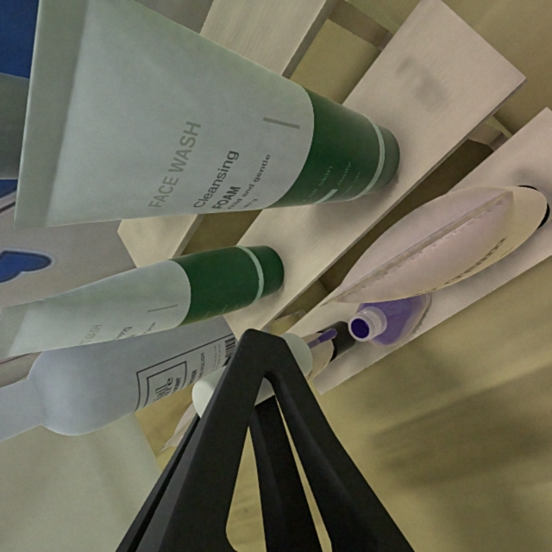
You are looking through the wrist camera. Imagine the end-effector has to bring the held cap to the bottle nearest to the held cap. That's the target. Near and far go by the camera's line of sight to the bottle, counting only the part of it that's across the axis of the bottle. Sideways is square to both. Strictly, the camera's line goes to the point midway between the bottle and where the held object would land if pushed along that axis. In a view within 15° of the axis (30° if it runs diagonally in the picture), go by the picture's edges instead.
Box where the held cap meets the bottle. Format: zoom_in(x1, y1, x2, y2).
zoom_in(280, 280, 400, 400)
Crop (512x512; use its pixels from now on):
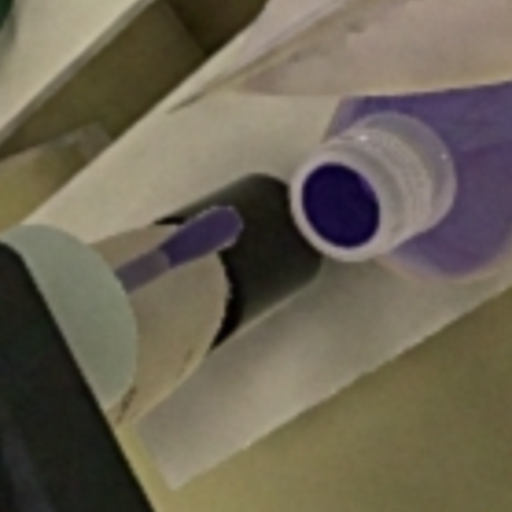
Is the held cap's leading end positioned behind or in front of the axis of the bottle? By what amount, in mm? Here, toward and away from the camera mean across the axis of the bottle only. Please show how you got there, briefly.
Leading end at x=229, y=221, bottle at x=339, y=206
Gap along the axis ≈ 13.8 mm
Pushed straight in, it lands at x=299, y=182
Its miss has a component of 21.0 px away from the viewer
Scale that way ≈ 7.92 px/mm
Offset = 21.0 / 7.92 = 2.7 mm
So: Behind, 2.7 mm
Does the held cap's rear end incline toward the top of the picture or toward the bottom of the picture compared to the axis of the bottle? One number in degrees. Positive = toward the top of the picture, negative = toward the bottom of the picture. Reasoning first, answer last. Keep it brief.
Leading end at x=229, y=221
20 mm back along its center line: x=109, y=288
If it were straight, that would be at x=109, y=287
The difference has a component of 1.8 px toward the bottom of the picture
At about 11.39 px/mm, that's 1.8 / 11.39 = 0.2 mm
Its rear end leans asin(0.2 / 20) = 1° that way, so its leading end points toward the top of the picture
So: -1
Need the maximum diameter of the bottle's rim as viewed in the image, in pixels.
90 px
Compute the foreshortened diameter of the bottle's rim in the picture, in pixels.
72 px
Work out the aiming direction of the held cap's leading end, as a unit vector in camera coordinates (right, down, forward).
[0.65, -0.19, 0.73]
